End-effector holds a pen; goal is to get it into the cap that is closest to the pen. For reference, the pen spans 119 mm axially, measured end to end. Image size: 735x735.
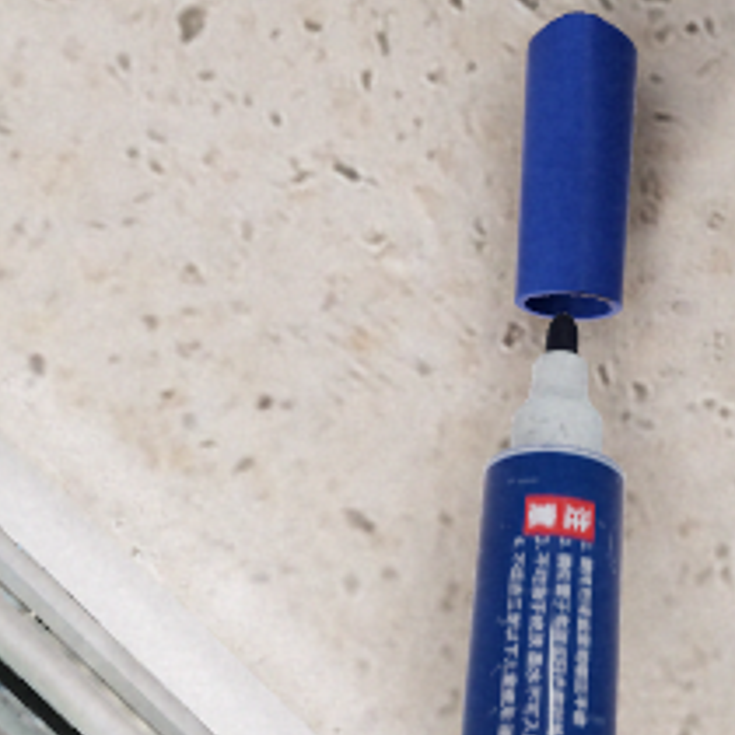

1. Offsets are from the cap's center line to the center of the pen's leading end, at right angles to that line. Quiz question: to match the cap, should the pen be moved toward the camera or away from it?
Away from it
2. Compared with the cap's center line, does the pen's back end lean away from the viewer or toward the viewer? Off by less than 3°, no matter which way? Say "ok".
Toward
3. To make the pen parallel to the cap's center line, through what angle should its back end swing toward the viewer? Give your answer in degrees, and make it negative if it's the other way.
-23
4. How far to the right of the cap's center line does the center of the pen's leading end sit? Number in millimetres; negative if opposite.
-1
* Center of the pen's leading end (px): (563, 315)
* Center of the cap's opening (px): (568, 307)
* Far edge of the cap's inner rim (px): (567, 318)
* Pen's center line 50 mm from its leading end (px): (542, 675)
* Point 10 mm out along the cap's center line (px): (564, 380)
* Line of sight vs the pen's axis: 54°
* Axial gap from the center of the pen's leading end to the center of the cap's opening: 3 mm
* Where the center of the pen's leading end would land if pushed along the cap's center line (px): (565, 294)
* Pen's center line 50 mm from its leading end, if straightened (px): (544, 677)
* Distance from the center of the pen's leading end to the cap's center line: 6 mm
